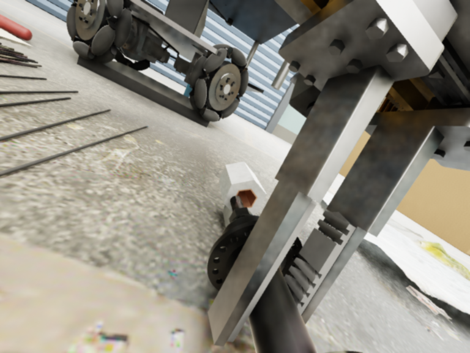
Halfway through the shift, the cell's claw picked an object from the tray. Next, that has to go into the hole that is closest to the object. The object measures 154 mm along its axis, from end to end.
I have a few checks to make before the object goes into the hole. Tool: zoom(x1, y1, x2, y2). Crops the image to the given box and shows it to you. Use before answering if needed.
zoom(170, 170, 270, 270)
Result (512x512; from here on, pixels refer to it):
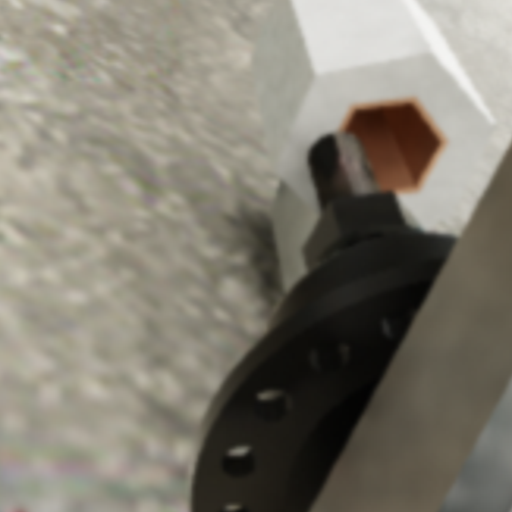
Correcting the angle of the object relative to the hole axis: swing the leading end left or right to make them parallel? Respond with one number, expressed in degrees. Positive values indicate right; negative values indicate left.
1
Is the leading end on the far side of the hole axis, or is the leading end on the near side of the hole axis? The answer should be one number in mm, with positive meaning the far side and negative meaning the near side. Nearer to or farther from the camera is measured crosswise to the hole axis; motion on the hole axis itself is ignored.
-2.9
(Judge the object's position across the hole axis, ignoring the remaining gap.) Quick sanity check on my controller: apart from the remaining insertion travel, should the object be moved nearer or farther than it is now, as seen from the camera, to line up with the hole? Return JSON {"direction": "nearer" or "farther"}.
{"direction": "farther"}
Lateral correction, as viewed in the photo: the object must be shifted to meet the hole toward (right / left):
Right
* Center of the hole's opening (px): (386, 149)
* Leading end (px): (335, 153)
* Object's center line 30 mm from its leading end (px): (382, 296)
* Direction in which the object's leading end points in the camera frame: [-0.17, -0.40, 0.90]
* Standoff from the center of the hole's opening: 1.5 mm
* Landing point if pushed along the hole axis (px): (333, 148)
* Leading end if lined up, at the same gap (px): (388, 154)
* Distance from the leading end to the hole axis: 7.1 mm
